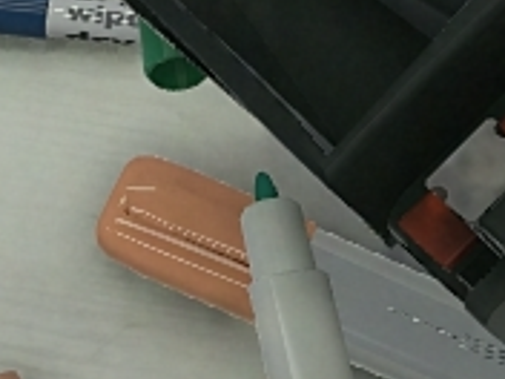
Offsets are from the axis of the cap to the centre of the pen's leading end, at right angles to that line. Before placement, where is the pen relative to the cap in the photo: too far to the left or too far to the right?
It's too far to the right.

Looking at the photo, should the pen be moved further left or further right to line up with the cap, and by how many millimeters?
Further left, 10.6 mm

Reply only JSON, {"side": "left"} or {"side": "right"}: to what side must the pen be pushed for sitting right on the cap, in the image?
{"side": "left"}

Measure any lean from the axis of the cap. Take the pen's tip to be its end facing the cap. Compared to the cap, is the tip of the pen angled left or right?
Left.

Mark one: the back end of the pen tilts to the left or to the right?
right

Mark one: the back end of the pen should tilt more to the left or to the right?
left
